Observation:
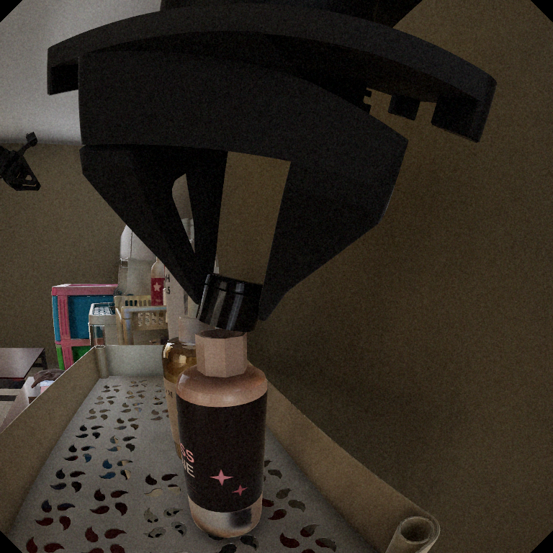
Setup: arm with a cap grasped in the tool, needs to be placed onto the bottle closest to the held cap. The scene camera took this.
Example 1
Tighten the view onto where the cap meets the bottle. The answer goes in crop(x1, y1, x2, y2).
crop(180, 260, 280, 360)
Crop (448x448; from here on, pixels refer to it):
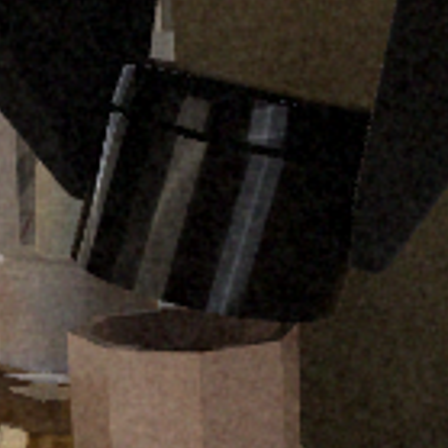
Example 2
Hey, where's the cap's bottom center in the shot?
[205, 279]
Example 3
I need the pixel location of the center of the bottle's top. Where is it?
[183, 326]
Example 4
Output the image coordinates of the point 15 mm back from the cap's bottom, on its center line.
[237, 127]
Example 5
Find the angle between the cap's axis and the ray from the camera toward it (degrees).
78°
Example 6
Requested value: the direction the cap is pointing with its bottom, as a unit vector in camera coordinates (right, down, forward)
[-0.22, 0.98, -0.01]
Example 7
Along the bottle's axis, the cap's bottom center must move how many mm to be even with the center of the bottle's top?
3.9 mm
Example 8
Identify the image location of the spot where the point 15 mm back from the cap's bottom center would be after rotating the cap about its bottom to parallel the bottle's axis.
[203, 123]
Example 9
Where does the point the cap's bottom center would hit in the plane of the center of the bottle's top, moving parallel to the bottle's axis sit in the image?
[206, 318]
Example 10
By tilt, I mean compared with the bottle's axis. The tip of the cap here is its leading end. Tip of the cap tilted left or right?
Left
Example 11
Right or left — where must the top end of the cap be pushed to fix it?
It must be pushed to the left.
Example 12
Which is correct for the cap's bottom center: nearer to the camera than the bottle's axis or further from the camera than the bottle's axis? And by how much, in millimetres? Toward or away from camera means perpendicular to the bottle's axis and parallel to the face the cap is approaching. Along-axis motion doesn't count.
Further, 3.4 mm
